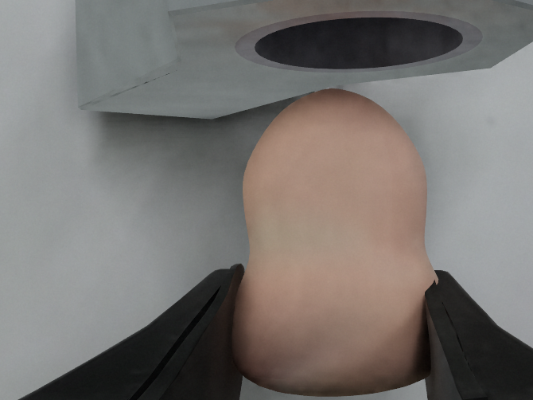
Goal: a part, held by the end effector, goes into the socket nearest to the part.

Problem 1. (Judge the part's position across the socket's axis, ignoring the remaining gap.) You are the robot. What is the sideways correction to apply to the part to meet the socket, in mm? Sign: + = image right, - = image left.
+5.5 mm
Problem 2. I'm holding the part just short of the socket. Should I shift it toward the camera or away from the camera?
I should shift it toward the camera.
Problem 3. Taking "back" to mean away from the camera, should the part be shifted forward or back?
forward
